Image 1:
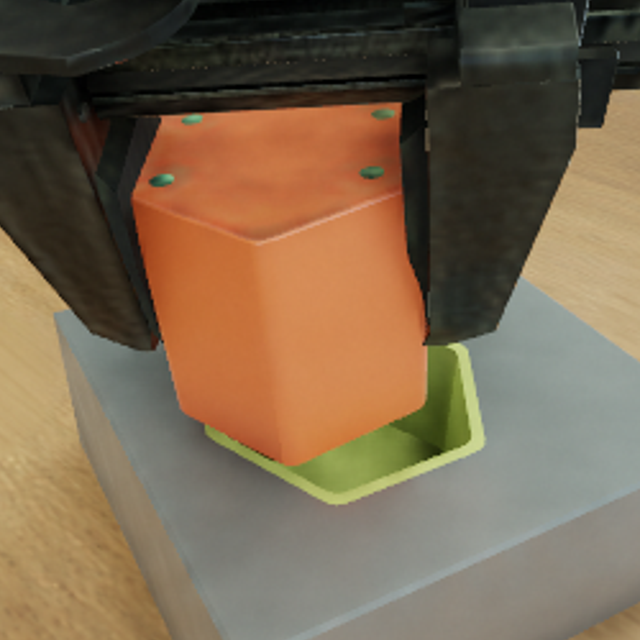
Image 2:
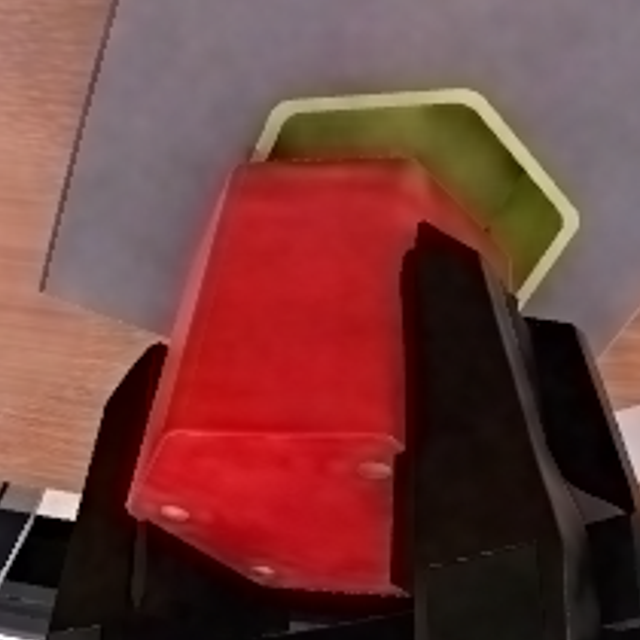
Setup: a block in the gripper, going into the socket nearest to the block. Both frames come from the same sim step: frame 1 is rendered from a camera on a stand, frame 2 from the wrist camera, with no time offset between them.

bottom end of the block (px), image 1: [301, 362]
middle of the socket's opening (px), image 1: [340, 390]
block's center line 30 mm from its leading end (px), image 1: [282, 204]
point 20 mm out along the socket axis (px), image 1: [344, 287]
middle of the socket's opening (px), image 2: [396, 233]
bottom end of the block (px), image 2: [348, 265]
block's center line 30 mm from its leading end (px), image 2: [320, 458]
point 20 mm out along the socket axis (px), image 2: [388, 340]
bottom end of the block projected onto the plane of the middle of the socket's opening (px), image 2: [350, 245]
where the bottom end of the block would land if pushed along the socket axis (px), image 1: [301, 382]

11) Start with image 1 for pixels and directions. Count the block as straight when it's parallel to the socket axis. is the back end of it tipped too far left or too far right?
left

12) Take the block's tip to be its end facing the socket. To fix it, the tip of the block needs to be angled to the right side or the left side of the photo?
It needs to be angled to the left side.

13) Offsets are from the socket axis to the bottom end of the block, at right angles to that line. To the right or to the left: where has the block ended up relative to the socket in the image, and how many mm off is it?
To the left, 6.6 mm

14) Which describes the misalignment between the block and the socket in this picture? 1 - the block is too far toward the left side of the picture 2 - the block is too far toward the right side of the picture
1

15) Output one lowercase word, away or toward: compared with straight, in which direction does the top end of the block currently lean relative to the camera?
toward

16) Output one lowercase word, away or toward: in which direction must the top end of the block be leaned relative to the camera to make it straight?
away

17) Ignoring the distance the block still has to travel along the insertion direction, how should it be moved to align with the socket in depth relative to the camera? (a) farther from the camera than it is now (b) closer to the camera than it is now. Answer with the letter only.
b

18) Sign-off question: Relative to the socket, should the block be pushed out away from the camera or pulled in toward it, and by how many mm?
In toward the camera, 1.8 mm
